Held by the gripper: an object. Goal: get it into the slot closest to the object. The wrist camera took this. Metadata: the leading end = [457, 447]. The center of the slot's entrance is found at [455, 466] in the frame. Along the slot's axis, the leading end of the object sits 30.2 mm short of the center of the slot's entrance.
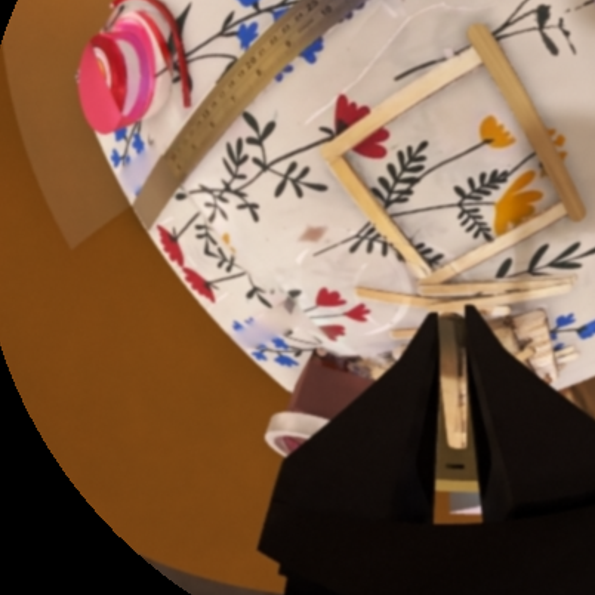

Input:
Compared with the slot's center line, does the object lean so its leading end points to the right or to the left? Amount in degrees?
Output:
Right, 7°

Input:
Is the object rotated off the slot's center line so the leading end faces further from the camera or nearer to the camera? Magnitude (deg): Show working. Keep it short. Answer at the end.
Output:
Leading end at [457, 447]
50 mm back along its center line: [455, 412]
If it were straight, that would be at [471, 409]
The difference has a component of 7.0 px nearer to the camera
At about 1.72 px/mm, that's 7.0 / 1.72 = 4.1 mm
Its tail end leans asin(4.1 / 50) = 5° that way, so its leading end points further from the camera
Final answer: Further, 5°

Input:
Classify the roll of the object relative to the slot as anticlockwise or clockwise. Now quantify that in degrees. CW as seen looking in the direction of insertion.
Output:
Clockwise, 9°

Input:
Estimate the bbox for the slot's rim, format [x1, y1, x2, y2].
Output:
[445, 463, 464, 469]

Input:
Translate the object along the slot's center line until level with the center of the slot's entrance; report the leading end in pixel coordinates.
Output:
[451, 462]
